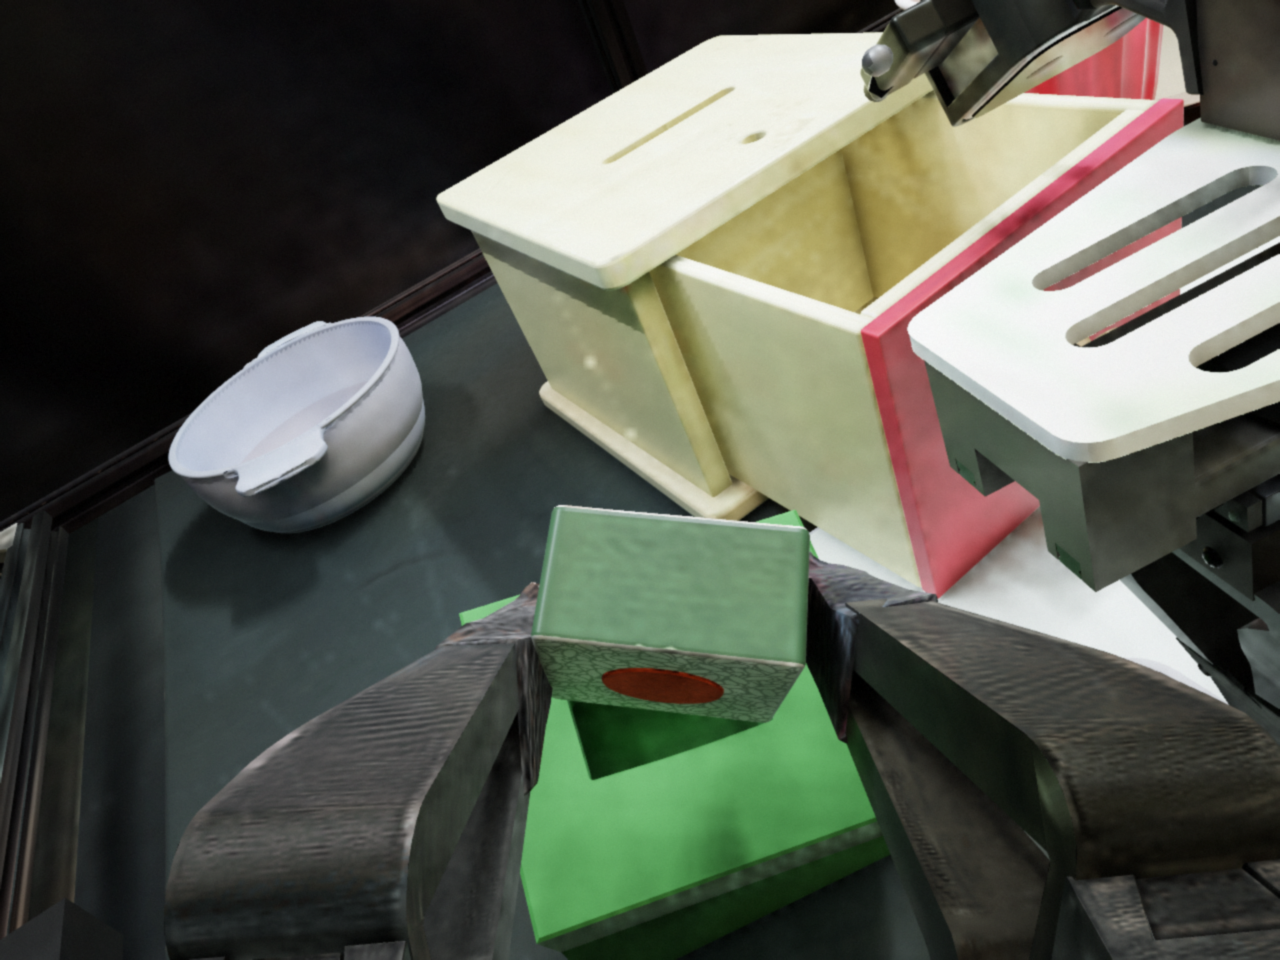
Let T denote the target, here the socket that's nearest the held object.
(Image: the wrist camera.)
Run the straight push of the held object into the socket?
No. Swing the held object's rear end 4° away from the camera, pivoting on its leading end. Twist it 24° counterclockwise, as seen from its rear end. Then push it straight in.

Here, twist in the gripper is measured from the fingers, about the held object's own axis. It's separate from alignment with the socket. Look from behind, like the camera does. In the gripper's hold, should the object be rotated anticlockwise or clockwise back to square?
It should be rotated anticlockwise by 11 degrees.

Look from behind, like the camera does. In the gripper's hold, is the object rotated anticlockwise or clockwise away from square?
It's rotated clockwise by 11 degrees.
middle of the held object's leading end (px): [665, 649]
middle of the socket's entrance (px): [666, 696]
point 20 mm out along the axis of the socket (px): [665, 665]
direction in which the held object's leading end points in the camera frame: [0.01, 0.43, 0.90]
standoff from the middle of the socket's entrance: 0.0295 m
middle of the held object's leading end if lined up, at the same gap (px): [664, 648]
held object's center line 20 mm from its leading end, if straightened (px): [664, 607]
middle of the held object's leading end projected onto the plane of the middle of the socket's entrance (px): [666, 698]
